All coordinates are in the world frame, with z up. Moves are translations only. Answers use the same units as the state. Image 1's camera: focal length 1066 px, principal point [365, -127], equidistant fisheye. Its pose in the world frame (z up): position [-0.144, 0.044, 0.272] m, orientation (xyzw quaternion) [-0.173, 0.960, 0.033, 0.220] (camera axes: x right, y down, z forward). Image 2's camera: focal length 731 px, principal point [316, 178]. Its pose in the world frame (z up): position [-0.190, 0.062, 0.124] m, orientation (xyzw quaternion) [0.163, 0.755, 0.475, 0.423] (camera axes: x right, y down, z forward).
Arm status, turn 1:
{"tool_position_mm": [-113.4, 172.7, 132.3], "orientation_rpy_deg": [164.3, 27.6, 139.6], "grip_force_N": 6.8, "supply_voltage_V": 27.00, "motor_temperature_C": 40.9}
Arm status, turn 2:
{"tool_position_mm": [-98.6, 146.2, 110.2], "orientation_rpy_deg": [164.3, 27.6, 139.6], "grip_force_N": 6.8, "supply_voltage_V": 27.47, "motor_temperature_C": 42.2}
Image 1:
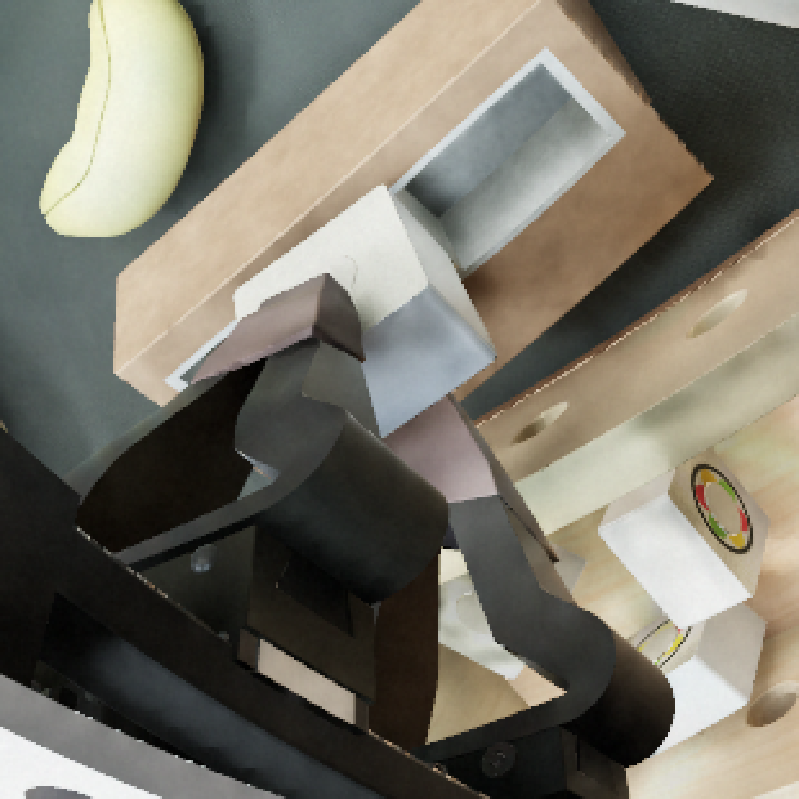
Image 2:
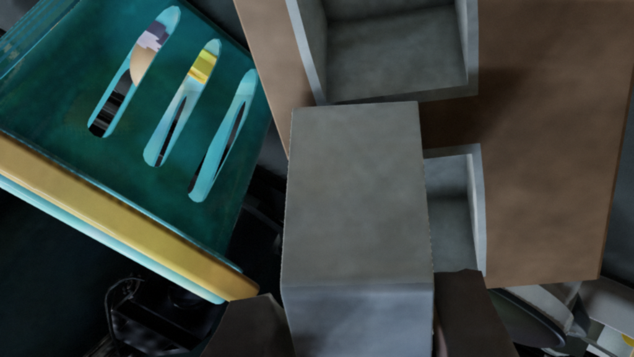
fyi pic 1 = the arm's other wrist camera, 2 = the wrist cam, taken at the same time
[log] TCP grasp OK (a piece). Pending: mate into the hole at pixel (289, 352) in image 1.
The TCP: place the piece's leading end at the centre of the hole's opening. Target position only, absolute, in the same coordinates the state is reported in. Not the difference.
[-94.6, 169.6, 110.0]

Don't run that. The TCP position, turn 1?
[-113.4, 172.7, 132.3]

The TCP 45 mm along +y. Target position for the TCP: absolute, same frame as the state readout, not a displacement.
[-98.6, 191.2, 110.2]
